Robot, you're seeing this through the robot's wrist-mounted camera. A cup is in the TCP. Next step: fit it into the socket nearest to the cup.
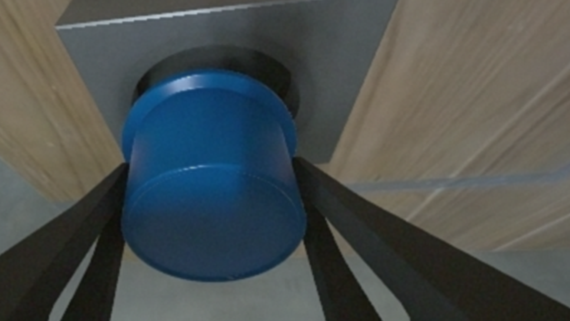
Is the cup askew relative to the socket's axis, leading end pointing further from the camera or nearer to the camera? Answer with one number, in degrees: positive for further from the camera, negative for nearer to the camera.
16
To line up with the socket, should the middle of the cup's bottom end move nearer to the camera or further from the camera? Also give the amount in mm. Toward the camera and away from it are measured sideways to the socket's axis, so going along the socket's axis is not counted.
7.2 mm nearer
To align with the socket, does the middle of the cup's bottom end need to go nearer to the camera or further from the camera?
Nearer
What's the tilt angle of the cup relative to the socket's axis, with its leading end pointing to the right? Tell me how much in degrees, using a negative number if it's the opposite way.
-1
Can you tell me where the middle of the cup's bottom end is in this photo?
(207,145)
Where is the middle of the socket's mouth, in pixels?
(214,113)
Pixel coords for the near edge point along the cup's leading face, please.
(202,68)
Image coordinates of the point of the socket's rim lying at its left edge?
(133,118)
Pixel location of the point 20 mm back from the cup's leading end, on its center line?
(209,176)
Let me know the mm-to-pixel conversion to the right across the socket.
2.0
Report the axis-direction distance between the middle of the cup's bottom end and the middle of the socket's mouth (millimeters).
13.7
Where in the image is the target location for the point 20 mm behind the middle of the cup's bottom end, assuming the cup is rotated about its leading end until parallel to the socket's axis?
(209,184)
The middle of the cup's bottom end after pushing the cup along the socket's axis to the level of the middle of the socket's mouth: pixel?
(206,123)
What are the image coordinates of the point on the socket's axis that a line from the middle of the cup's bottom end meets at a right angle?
(216,135)
